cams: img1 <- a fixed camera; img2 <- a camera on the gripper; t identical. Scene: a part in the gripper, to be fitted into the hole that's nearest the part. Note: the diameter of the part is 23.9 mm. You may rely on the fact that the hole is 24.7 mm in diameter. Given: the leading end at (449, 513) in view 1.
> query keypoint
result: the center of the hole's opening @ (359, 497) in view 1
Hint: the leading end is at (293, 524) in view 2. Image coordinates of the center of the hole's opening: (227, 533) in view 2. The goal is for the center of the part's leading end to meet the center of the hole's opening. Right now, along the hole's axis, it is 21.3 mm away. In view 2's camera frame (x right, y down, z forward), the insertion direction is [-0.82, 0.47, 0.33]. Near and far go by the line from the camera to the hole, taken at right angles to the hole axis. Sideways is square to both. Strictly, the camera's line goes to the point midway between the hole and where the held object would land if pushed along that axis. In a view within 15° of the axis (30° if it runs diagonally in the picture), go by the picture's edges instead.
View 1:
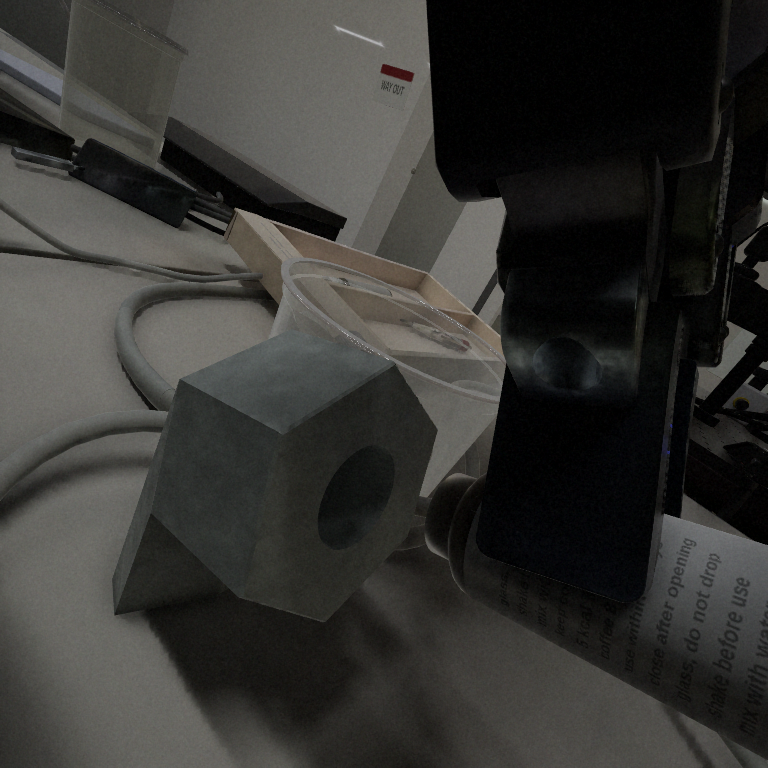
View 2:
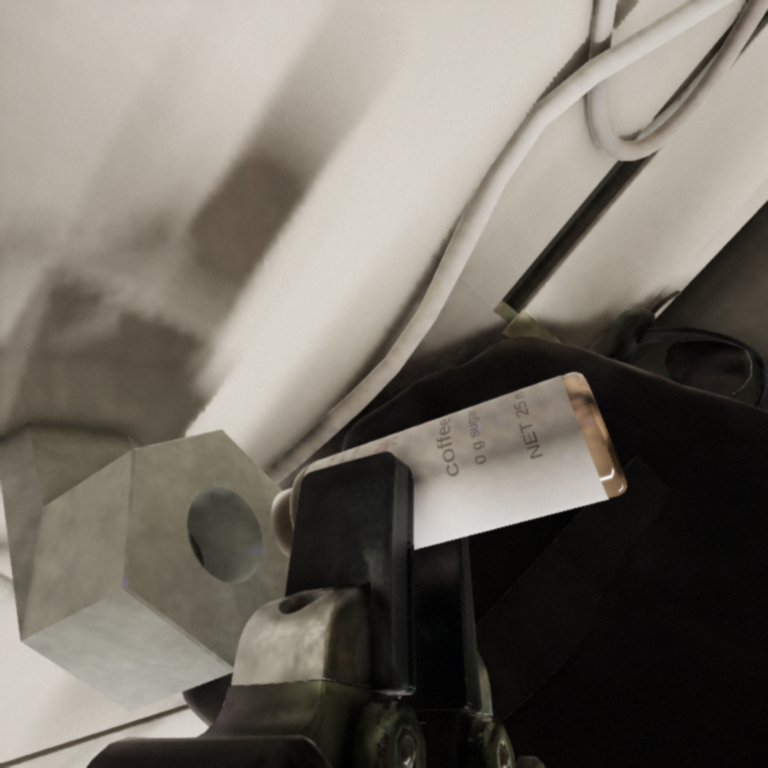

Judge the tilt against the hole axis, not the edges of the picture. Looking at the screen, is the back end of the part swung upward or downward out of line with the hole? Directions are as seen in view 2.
downward
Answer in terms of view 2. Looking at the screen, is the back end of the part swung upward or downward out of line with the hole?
downward
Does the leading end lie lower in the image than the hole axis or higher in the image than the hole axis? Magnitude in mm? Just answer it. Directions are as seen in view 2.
5.2 mm lower
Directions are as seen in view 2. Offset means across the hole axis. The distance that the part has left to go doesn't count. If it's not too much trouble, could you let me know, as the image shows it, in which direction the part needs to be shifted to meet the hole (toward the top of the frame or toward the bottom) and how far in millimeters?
Toward the top of the frame, 5.2 mm
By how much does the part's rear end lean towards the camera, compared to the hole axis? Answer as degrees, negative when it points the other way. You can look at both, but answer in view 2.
-1
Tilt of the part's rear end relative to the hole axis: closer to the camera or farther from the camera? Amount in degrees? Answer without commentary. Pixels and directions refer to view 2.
1° farther
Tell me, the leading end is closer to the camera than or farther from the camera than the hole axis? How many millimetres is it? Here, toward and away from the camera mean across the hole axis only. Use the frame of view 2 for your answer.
3.6 mm closer
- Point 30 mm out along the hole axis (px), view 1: (478, 566)
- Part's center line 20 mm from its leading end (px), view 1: (550, 555)
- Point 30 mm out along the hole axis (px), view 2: (320, 485)
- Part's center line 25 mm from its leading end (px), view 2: (388, 495)
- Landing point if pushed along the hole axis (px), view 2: (226, 557)
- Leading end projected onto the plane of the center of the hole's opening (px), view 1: (368, 470)
